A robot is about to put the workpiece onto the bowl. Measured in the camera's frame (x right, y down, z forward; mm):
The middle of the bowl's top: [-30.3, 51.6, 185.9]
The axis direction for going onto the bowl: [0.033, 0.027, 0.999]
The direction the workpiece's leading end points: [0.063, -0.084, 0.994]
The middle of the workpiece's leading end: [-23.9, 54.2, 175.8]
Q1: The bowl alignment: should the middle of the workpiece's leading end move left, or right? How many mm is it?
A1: Left, 6.7 mm
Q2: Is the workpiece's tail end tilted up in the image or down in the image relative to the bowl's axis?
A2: Down
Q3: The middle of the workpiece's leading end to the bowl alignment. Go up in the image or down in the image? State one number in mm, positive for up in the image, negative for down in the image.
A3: +2.9
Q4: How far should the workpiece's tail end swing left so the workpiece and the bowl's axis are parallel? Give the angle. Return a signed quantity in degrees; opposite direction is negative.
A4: -2
